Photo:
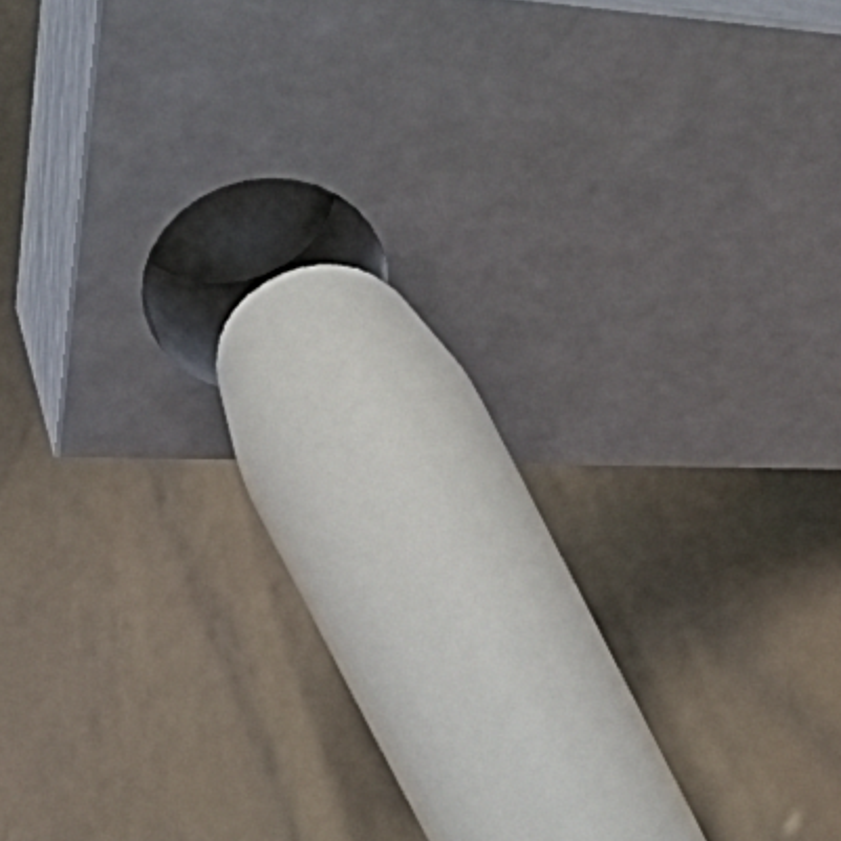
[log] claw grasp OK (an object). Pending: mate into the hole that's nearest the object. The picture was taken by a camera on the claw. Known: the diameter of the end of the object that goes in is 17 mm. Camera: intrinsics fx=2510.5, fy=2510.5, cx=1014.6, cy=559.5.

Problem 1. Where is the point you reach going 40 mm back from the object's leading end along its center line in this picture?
[480, 673]
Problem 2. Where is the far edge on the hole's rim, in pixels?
[307, 382]
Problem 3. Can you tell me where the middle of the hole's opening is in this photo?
[267, 287]
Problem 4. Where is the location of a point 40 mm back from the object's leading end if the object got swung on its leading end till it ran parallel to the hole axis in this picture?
[440, 641]
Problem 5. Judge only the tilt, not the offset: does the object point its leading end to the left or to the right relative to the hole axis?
left
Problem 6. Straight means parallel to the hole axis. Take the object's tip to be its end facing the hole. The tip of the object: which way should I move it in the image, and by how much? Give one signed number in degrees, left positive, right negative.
-2°
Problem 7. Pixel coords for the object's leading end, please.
[307, 332]
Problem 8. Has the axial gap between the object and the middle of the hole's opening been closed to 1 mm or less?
no
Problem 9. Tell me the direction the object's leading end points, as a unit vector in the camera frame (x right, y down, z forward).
[-0.46, -0.60, 0.66]
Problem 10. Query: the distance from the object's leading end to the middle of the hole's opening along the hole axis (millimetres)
8.2 mm
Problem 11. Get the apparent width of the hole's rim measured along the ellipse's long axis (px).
247 px
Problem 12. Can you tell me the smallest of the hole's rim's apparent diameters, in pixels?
211 px
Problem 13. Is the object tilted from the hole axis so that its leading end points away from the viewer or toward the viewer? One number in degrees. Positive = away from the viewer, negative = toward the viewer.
-5
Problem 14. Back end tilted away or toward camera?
away
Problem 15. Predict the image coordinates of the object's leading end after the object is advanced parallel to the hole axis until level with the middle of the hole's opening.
[285, 280]
